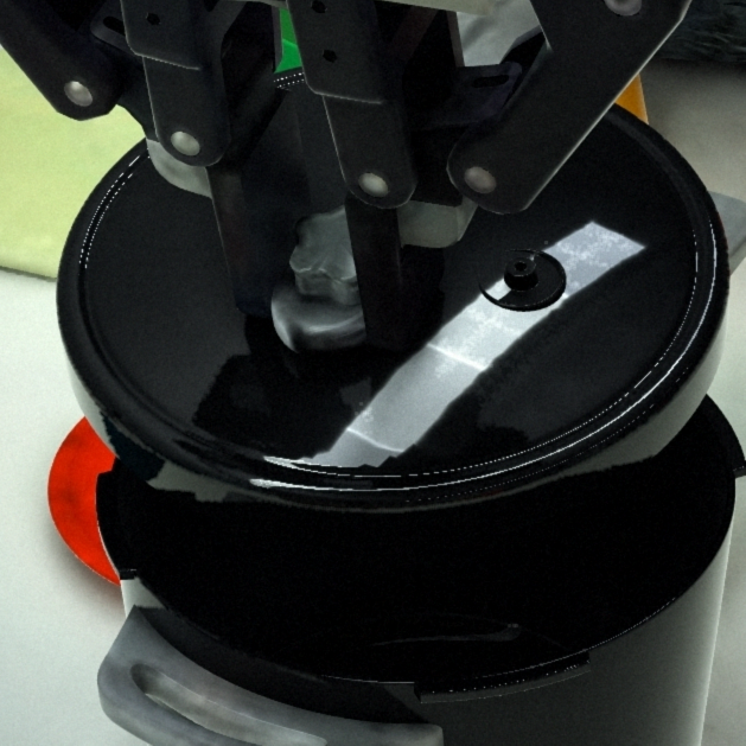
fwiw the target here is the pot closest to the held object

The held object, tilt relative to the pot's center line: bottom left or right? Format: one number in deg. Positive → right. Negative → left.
+2
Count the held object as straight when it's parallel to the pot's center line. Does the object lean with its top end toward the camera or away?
toward
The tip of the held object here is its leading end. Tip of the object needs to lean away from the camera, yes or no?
No
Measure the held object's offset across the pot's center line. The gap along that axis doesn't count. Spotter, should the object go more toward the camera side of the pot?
Yes
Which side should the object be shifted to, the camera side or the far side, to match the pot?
The camera side, 25.3 mm.
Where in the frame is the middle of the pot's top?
[421, 470]
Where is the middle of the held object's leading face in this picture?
[393, 301]
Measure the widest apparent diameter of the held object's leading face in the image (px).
664 px
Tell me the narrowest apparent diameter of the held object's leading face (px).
456 px
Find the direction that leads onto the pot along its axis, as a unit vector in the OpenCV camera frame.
[0.03, 0.82, 0.57]
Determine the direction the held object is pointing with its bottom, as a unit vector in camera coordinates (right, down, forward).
[0.05, 0.71, 0.70]
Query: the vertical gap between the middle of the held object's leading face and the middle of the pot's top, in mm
20.4 mm
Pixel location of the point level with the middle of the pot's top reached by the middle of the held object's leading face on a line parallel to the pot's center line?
[395, 391]
